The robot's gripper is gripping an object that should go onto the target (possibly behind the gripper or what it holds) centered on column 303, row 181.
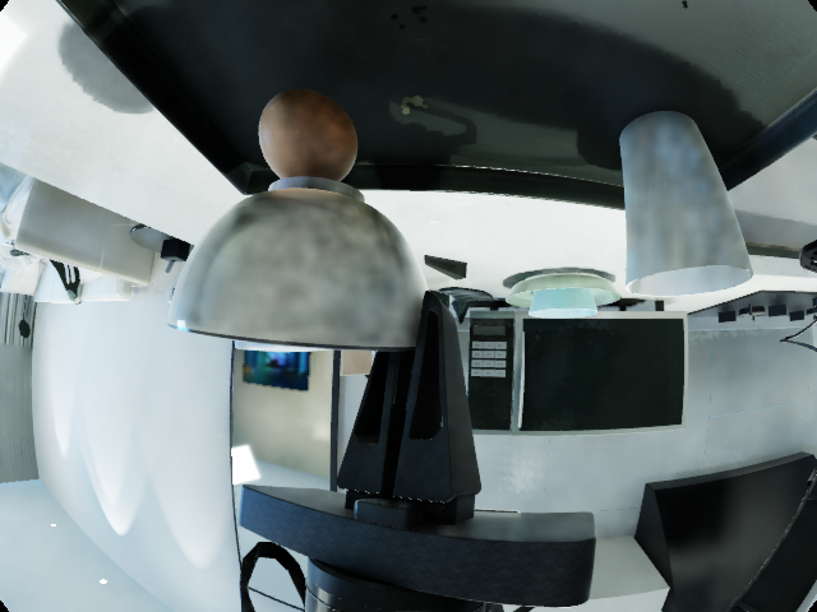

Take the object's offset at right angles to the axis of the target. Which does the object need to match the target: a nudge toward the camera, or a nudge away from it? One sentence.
It needs a nudge toward the camera.

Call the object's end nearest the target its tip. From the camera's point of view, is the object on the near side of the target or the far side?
The far side.

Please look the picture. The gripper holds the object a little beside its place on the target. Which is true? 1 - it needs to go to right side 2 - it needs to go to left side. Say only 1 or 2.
2

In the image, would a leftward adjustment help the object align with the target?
Yes

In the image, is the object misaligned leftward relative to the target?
No

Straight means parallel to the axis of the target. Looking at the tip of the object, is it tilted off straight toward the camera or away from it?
Toward

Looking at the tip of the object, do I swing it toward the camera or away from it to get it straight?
Away
